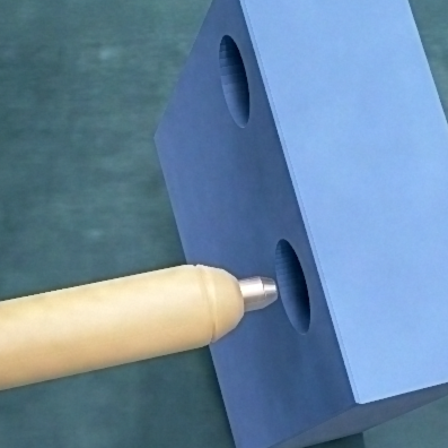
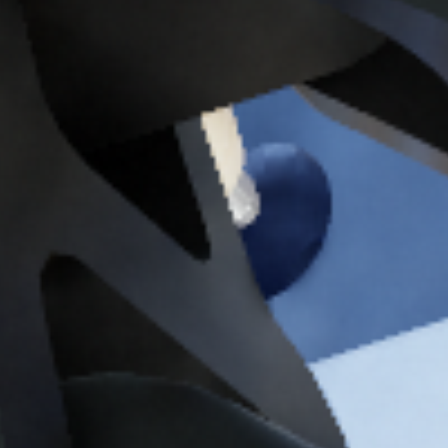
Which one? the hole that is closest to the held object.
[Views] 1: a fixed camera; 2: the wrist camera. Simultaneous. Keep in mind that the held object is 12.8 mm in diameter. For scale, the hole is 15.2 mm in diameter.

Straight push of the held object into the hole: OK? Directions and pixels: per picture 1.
Yes. It's lined up and straight, so guide it straight in.
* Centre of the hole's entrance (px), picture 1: (292, 286)
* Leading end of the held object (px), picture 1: (275, 288)
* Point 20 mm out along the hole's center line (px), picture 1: (169, 314)
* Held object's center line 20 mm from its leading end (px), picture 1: (151, 314)
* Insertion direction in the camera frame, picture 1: [0.95, -0.20, 0.23]
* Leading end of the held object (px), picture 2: (245, 210)
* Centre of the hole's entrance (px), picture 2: (260, 221)
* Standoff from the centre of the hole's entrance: 0.29 cm
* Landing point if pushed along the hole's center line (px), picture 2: (262, 225)
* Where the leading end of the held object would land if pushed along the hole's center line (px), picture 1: (292, 284)
